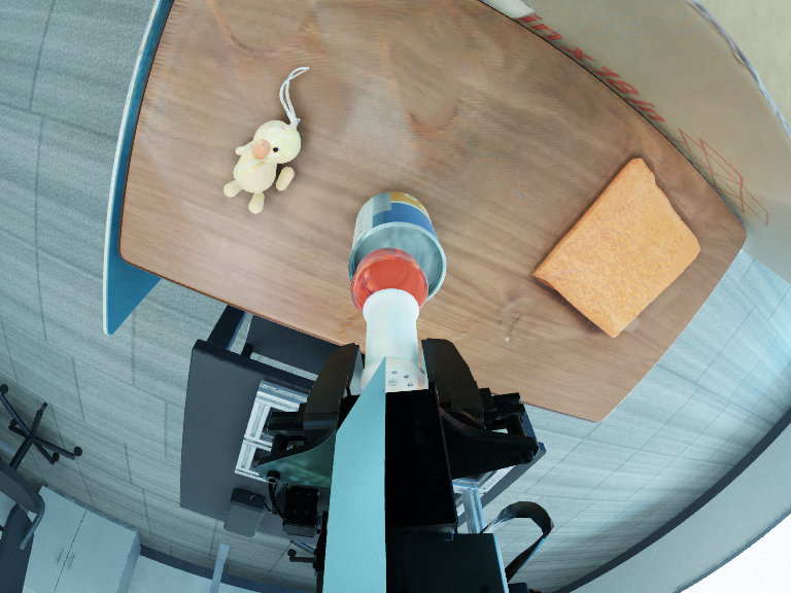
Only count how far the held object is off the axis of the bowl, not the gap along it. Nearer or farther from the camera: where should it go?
farther
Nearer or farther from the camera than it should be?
nearer
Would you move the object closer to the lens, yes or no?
No
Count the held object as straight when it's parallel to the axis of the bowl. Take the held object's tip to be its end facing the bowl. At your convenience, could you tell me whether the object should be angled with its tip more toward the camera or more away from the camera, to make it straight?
Away
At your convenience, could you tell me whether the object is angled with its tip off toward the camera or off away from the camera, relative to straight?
Toward
